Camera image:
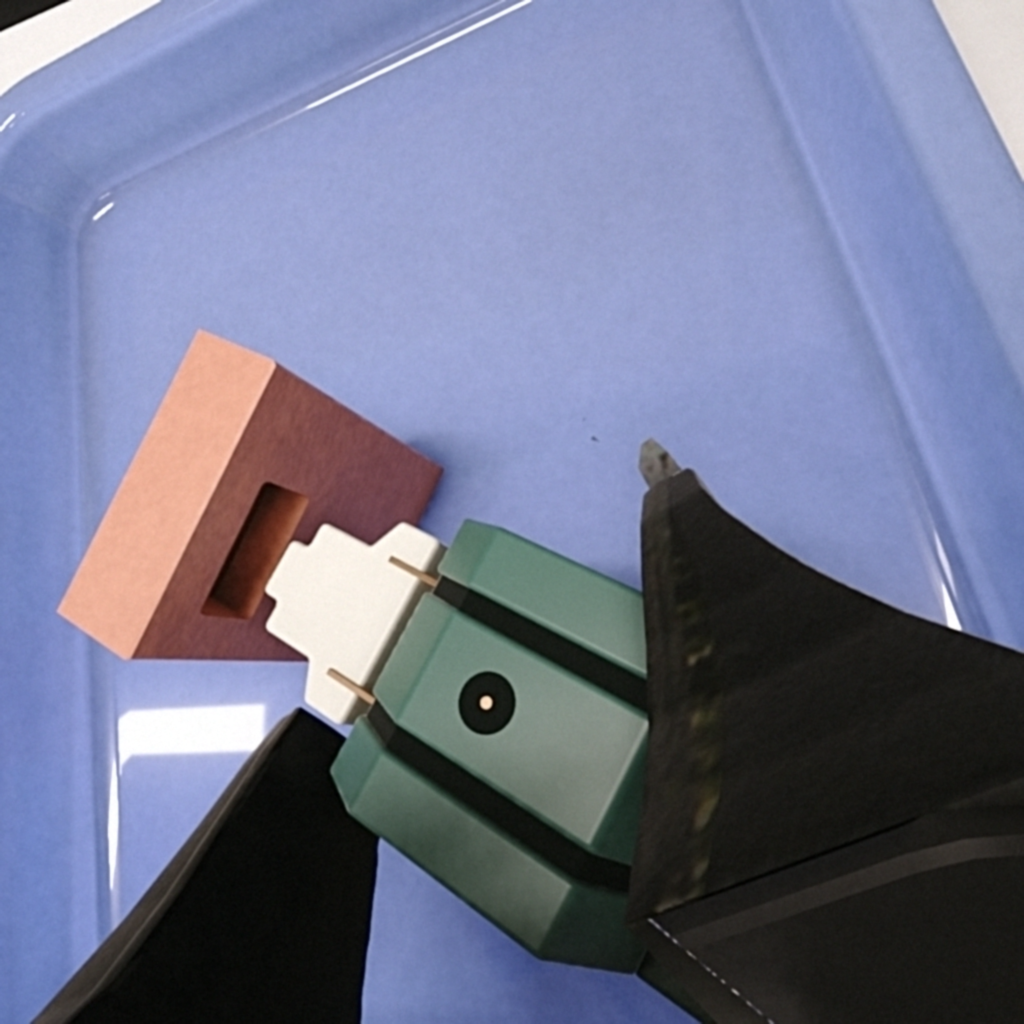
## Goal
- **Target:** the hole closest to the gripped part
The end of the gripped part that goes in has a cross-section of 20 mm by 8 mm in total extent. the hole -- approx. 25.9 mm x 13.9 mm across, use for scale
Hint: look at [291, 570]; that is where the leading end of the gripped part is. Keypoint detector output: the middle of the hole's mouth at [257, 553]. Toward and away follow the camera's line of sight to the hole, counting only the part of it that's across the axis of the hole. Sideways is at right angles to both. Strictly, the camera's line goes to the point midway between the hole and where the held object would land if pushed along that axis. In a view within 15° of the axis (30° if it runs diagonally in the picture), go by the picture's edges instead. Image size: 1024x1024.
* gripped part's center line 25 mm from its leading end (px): [397, 632]
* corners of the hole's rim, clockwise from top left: [264, 480], [310, 497], [250, 619], [198, 614]
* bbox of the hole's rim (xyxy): [198, 480, 310, 619]
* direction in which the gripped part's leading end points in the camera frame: [-0.82, -0.36, 0.45]
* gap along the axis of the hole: 10 mm
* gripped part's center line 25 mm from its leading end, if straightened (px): [404, 633]
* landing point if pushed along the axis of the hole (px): [250, 547]
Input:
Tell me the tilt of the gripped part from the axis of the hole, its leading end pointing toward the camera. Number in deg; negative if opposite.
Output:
-4.5
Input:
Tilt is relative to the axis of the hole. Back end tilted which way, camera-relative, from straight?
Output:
Toward the camera.
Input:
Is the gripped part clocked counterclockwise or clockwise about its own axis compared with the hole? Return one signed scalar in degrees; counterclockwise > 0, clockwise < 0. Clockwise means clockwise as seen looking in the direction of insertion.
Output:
-5.1
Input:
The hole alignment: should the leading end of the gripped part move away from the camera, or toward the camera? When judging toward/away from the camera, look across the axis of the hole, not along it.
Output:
away
